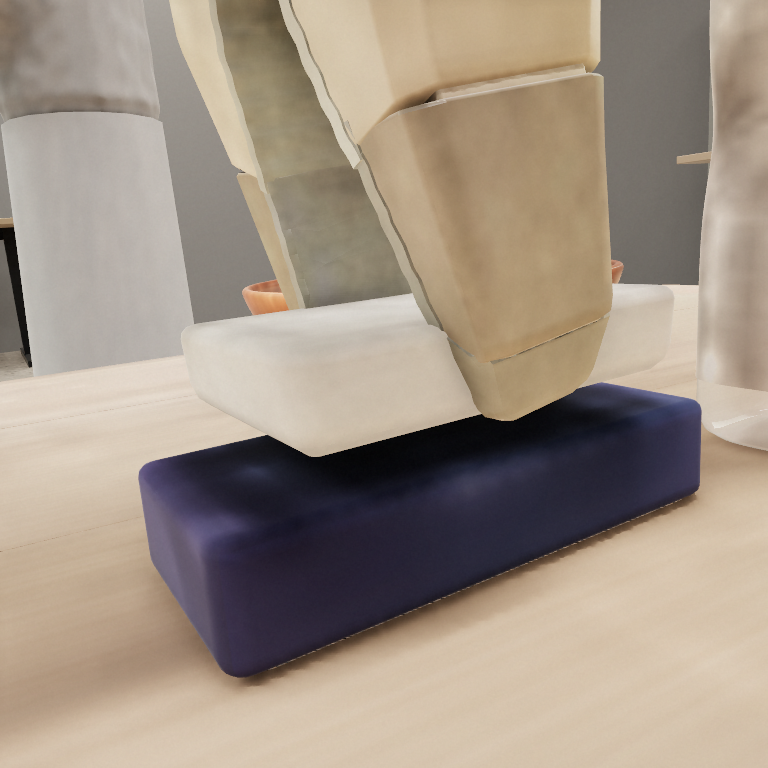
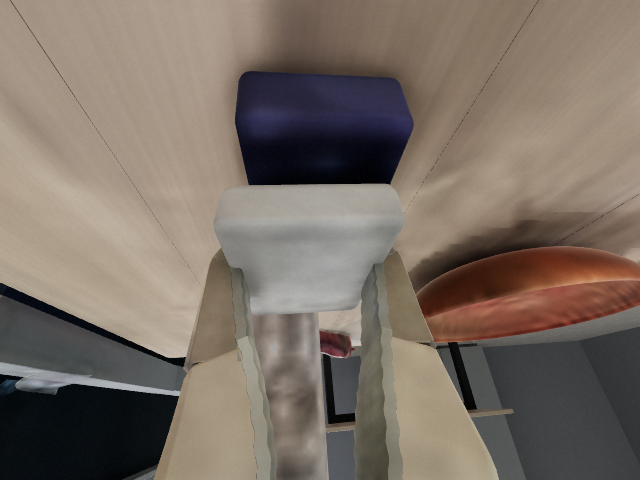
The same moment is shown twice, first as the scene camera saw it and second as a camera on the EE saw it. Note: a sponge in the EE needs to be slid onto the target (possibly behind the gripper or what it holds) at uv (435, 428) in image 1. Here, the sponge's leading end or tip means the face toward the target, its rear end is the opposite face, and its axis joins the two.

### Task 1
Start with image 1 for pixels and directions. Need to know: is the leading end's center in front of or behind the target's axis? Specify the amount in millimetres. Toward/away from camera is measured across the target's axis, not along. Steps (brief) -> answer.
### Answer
Image 1: leading end at (432, 390), target at (435, 428)
Image 2: leading end at (307, 244), target at (317, 228)
Let g be the gap along the axis, d the offset away from image 1's camera, and s the offset to the right in image 1
s ≈ -0.2 mm
In image 1 it looks 8.8 mm out along the axis: 0.96 g + 0.28 d = 8.8
In image 2 it looks -5.5 mm across the axis (right is positive): 0.75 d - 0.66 s = -5.5
Solving: g = 11.4 mm, d = -7.5 mm
Answer: 7.5 mm in front

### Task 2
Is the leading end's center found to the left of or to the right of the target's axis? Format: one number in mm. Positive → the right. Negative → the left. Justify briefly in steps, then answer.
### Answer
Leading end at (432, 390), target at (435, 428)
Gap along the axis ≈ 11.3 mm
Pushed straight on, it lands at (435, 437)
Its miss has a component of 0.8 px to the left
Scale that way ≈ 4.16 px/mm
Offset = 0.8 / 4.16 = 0.2 mm
Answer: -0.2

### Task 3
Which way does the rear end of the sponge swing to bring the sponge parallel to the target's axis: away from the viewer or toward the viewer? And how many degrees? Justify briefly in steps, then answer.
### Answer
Leading end at (432, 390)
10 mm back along its center line: (429, 348)
If it were straight, that would be at (429, 348)
The difference has a component of 0.0 px toward the viewer
At about 0.72 px/mm, that's 0.0 / 0.72 = 0.0 mm
Its rear end leans asin(0.0 / 10) = 0° that way
Answer: 0°

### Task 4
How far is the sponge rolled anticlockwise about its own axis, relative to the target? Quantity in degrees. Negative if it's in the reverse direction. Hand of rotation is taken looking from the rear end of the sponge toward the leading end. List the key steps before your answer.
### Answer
Across its leading end, its midline runs from (250, 432) to (569, 358)
Matched to the target, that would run from (250, 432) to (568, 358)
So it's rolled about 0°
Answer: 0

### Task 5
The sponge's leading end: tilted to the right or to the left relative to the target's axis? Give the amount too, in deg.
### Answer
0°
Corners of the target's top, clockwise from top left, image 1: (128, 463), (543, 369), (710, 397), (214, 548)
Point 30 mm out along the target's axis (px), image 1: (427, 307)
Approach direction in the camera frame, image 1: [0.07, 0.97, 0.21]
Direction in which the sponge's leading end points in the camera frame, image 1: [0.08, 0.97, 0.21]
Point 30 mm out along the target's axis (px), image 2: (322, 283)
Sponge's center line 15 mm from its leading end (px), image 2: (309, 272)
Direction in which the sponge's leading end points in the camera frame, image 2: [-0.08, -0.86, 0.50]
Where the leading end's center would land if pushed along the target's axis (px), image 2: (306, 224)
